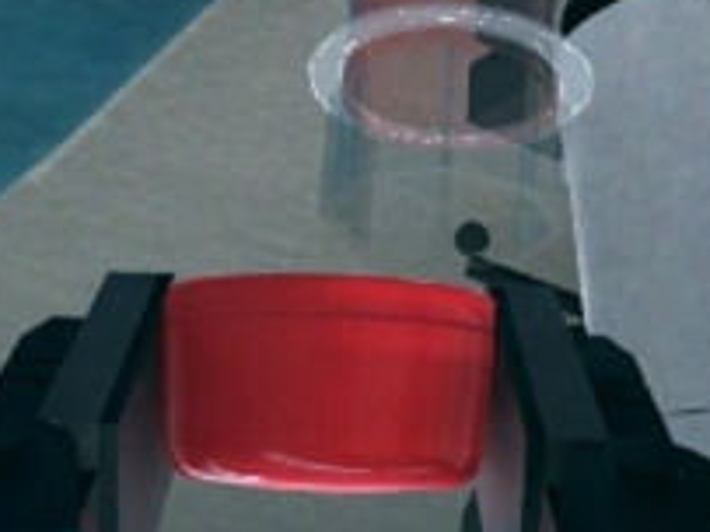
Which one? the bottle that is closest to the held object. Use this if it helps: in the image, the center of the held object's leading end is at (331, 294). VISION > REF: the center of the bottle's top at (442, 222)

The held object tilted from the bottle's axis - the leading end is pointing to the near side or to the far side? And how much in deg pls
15° to the near side
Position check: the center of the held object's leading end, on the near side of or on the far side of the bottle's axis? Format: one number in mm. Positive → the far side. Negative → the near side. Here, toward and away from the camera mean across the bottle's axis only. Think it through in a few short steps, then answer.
Leading end at (331, 294), bottle at (442, 222)
Gap along the axis ≈ 12.7 mm
Pushed straight on, it lands at (342, 177)
Its miss has a component of 36.5 px to the near side
Scale that way ≈ 4.18 px/mm
Offset = 36.5 / 4.18 = 8.7 mm
Final answer: -8.7
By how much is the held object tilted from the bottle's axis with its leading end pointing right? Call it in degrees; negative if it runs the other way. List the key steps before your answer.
Leading end at (331, 294)
10 mm back along its center line: (327, 399)
If it were straight, that would be at (321, 394)
The difference has a component of 5.2 px right
At about 10.55 px/mm, that's 5.2 / 10.55 = 0.5 mm
Its rear end leans asin(0.5 / 10) = 3° that way, so its leading end points left
Final answer: -3
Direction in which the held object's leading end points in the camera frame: [0.03, -0.96, 0.27]
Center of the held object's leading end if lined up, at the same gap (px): (435, 335)
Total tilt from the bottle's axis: 16°
